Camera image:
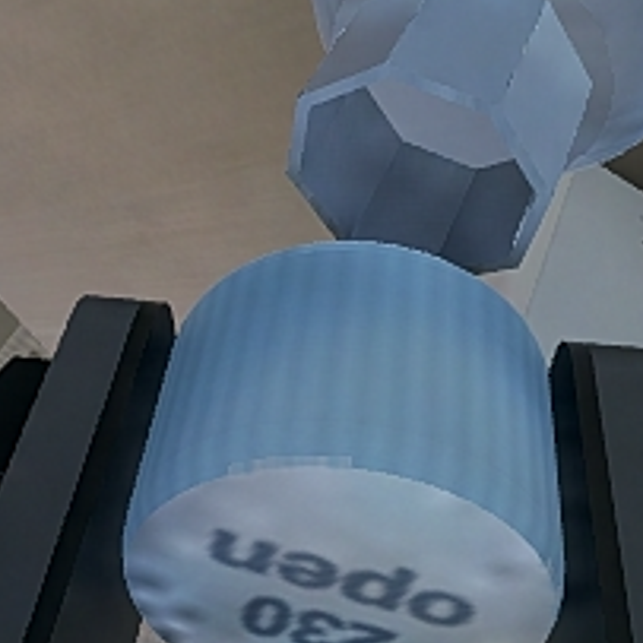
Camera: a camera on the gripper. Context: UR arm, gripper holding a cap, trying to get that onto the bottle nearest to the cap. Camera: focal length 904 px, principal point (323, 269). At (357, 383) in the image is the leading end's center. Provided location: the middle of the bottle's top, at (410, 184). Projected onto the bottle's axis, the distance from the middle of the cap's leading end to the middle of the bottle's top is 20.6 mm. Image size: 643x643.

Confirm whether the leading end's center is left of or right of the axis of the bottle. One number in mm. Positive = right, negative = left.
3.8
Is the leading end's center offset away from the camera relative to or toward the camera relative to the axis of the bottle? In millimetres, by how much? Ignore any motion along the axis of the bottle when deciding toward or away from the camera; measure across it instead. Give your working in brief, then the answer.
Leading end at (357, 383), bottle at (410, 184)
Gap along the axis ≈ 20.6 mm
Pushed straight on, it lands at (428, 232)
Its miss has a component of 35.2 px away from the camera
Scale that way ≈ 6.69 px/mm
Offset = 35.2 / 6.69 = 5.3 mm
Answer: 5.3 mm away
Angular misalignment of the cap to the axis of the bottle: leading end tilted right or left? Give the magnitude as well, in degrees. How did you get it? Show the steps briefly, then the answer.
Leading end at (357, 383)
20 mm back along its center line: (339, 577)
If it were straight, that would be at (265, 581)
The difference has a component of 62.0 px right
At about 13.17 px/mm, that's 62.0 / 13.17 = 4.7 mm
Its tail end leans asin(4.7 / 20) = 14° that way, so its leading end points left
Answer: 14 deg left
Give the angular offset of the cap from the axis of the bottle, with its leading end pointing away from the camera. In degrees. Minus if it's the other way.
14
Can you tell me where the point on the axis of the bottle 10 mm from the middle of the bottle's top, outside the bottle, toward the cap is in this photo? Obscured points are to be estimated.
(376, 252)
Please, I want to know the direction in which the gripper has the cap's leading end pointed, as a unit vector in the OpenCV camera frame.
[0.10, -0.62, 0.78]
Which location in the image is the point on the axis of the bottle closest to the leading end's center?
(333, 336)
